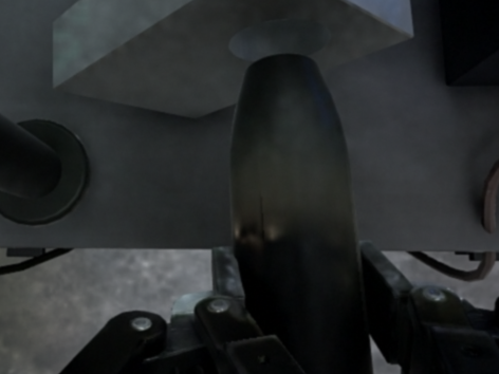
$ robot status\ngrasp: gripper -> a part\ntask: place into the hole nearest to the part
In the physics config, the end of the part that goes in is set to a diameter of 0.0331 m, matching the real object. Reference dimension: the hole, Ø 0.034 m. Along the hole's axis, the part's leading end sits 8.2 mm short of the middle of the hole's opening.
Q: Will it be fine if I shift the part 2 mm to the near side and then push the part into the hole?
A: Not yet. Tilt the part's rear end 5 deg to the far side, pivoting on its leading end. Then make that move, and guide it straight in.

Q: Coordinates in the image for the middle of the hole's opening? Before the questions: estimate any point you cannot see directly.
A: (279, 42)

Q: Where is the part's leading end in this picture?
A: (280, 68)

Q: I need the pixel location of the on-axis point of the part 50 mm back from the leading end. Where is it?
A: (292, 213)

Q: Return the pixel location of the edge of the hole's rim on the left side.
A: (229, 48)

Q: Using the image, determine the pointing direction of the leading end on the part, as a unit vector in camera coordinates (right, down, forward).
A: [-0.04, -0.97, 0.22]

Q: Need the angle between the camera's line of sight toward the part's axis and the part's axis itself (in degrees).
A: 64 deg

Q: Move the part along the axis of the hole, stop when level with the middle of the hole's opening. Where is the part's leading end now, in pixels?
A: (279, 45)

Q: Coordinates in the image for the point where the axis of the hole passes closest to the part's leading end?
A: (280, 66)
